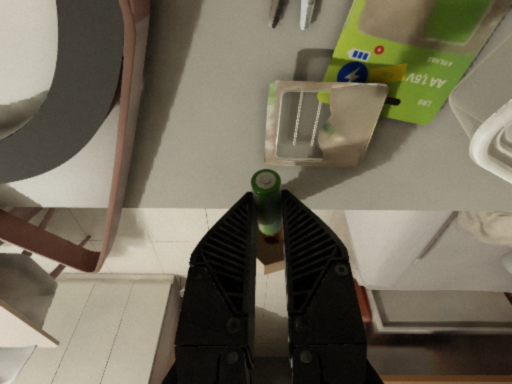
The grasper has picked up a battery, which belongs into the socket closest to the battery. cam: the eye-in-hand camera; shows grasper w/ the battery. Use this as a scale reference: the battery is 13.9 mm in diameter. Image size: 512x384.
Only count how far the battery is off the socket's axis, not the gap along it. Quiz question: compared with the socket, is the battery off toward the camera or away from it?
Toward it
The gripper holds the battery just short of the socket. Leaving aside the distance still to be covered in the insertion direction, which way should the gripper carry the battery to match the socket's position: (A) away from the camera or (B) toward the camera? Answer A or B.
A
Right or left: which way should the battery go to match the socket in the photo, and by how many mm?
Right, 2 mm
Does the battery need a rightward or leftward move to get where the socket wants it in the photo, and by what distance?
Rightward, 2 mm
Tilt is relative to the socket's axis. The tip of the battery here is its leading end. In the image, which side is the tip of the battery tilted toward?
Right
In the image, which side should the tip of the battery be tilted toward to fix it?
Left
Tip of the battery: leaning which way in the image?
Right
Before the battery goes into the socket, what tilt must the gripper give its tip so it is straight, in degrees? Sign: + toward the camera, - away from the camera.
-5°
